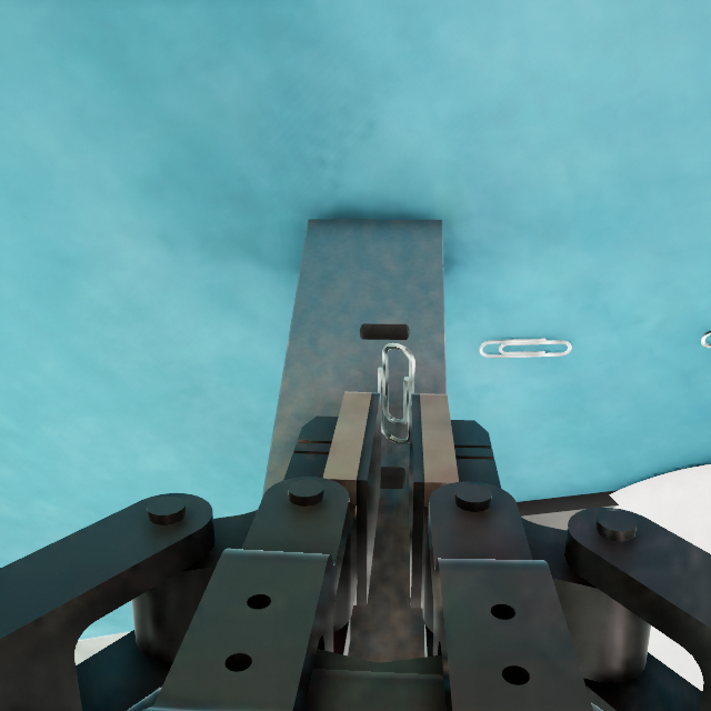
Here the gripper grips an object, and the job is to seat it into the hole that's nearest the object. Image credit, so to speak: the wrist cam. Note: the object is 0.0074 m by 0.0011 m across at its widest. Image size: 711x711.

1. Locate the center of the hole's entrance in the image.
(377, 477)
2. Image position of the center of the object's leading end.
(395, 441)
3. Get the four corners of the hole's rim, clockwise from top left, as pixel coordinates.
(348, 466), (406, 467), (406, 489), (347, 487)
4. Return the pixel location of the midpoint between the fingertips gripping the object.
(394, 455)
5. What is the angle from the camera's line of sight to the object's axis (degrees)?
38
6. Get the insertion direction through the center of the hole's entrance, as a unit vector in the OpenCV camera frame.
[0.04, 0.70, 0.71]
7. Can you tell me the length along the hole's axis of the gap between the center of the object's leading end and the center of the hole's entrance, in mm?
2.2
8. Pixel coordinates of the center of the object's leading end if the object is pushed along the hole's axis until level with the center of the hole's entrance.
(395, 448)
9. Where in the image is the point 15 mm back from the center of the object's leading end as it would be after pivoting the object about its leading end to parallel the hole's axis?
(395, 392)
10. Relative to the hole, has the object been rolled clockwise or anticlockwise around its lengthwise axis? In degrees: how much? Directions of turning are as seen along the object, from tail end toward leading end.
24 degrees clockwise
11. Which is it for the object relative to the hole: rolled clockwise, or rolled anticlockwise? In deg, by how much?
24 degrees clockwise
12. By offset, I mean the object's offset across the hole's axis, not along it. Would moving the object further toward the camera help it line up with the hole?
Yes
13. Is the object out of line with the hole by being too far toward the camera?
No
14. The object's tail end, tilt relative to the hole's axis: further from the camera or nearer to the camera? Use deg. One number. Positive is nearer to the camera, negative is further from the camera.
0
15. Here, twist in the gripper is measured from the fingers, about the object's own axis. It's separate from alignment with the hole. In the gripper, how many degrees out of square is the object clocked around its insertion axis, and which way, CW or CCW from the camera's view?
24° CW
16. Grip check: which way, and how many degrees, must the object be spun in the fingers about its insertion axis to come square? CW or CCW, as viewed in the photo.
CCW 24°
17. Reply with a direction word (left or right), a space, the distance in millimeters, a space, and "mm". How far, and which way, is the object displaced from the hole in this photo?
right 3.9 mm
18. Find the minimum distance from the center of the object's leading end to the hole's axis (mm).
8.1
